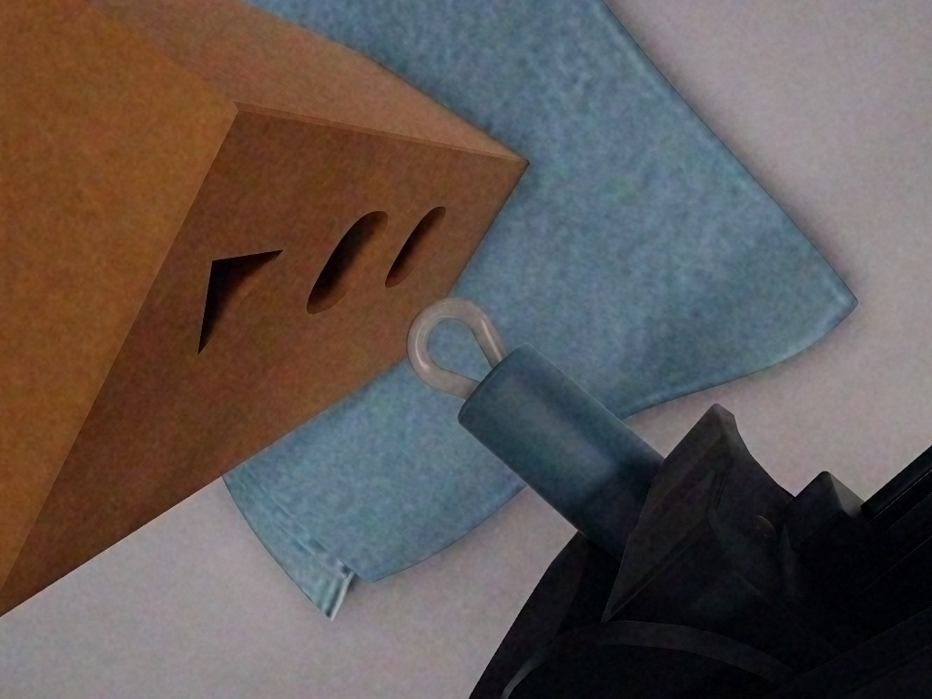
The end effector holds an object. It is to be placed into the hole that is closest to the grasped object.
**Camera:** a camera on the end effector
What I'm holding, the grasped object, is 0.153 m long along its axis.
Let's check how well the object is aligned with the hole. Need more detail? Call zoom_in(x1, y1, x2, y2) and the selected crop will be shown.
zoom_in(190, 140, 690, 640)
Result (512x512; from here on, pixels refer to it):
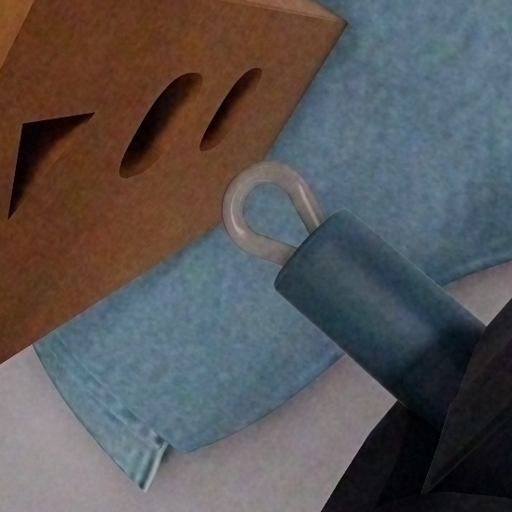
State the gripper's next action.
Tilt the object's tail end 6 degrees toward the top of the picture, pivoting on its leading end. Move the object 2.8 mm nearer to the camera. Then guide it straight in.
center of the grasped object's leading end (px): (232, 178)
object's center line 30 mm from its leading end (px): (410, 333)
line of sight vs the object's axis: 81 degrees
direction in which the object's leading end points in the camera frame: [-0.75, -0.65, 0.09]
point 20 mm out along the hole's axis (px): (292, 214)
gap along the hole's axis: 10.7 mm
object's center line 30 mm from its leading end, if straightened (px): (426, 312)
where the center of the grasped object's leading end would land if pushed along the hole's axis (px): (164, 132)
